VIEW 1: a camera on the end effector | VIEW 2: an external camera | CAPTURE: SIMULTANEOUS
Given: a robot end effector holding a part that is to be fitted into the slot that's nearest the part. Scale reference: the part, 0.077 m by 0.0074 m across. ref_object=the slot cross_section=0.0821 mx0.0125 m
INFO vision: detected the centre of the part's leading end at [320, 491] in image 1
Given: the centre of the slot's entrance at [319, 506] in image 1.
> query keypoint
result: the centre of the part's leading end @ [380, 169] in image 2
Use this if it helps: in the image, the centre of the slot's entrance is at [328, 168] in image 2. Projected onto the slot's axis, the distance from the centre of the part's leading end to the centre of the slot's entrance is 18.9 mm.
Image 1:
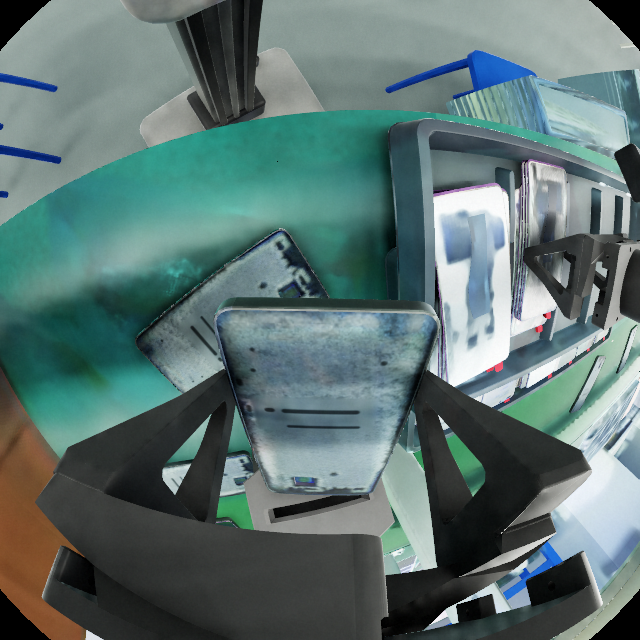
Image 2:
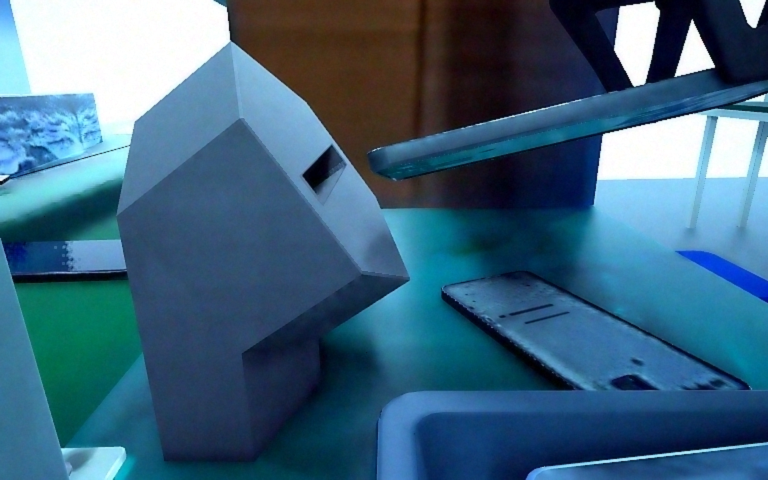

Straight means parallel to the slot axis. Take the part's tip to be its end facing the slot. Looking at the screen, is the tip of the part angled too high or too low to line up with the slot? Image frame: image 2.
Too high
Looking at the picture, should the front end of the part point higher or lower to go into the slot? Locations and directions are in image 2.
lower
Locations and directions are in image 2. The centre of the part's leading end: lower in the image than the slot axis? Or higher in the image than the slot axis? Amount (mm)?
lower, 13 mm
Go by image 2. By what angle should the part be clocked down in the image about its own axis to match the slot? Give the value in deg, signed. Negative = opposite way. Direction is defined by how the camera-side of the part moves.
16
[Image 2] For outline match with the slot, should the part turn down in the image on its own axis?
yes
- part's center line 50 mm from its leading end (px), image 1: [321, 463]
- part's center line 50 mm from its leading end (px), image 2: [497, 142]
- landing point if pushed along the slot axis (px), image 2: [345, 194]
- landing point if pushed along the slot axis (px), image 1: [319, 490]
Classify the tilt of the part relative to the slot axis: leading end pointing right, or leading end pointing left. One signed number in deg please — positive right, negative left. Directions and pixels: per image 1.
2
